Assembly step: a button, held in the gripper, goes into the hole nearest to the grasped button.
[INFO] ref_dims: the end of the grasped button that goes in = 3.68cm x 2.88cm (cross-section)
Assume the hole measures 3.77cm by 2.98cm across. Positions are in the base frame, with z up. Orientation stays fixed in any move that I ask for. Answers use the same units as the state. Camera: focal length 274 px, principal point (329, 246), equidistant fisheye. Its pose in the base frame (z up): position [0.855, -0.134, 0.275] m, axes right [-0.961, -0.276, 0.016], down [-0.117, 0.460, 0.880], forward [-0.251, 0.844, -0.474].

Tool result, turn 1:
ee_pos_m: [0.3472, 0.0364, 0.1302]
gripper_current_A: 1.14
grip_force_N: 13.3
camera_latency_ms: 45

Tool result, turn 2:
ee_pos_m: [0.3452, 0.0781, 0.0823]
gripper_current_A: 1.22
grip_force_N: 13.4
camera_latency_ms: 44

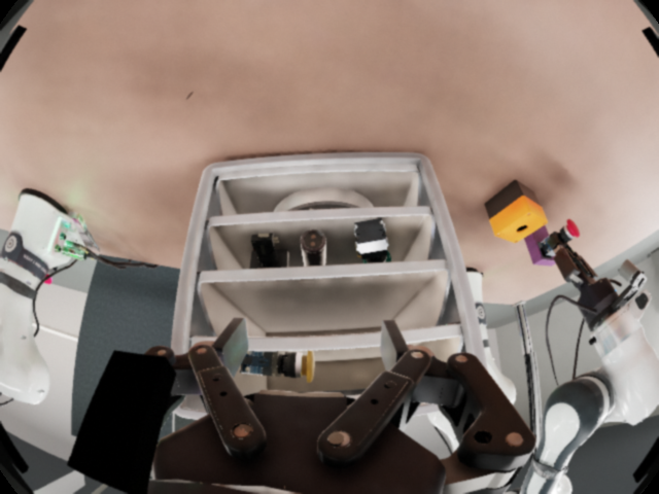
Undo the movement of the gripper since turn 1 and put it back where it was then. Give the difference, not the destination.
[0.0020, -0.0417, 0.0479]
